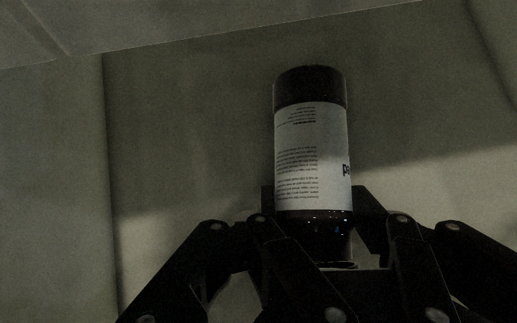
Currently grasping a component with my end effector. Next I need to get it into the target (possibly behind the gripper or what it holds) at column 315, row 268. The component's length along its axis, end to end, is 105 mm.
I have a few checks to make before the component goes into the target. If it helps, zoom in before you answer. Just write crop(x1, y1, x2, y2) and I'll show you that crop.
crop(170, 33, 460, 323)
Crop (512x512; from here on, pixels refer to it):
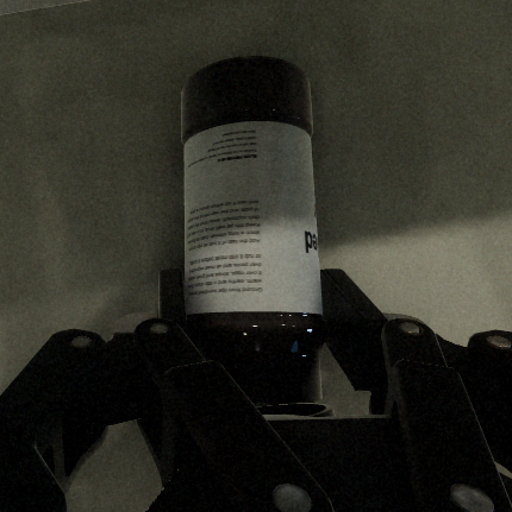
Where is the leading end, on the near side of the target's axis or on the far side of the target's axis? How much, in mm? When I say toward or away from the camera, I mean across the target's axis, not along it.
Hard to tell from this view: somewhere between 4.0 mm to the near side and 8.0 mm to the far side. I'd look again from closer, or from another side.
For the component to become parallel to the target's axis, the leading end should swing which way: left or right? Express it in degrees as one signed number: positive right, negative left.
+8
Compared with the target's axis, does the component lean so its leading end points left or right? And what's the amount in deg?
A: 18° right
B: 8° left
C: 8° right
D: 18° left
B
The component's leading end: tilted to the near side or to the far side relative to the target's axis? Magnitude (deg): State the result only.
0°
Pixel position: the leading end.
(255, 396)
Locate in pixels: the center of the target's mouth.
(257, 414)
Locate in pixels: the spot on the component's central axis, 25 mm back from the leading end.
(252, 314)
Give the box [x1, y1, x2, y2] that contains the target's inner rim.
[191, 403, 325, 427]
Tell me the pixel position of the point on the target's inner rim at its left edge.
(191, 423)
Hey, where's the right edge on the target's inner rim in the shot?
(326, 406)
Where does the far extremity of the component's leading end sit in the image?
(254, 391)
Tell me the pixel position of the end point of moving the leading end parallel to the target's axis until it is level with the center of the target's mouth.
(258, 413)
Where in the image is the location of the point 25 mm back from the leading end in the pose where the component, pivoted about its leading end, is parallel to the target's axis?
(240, 315)
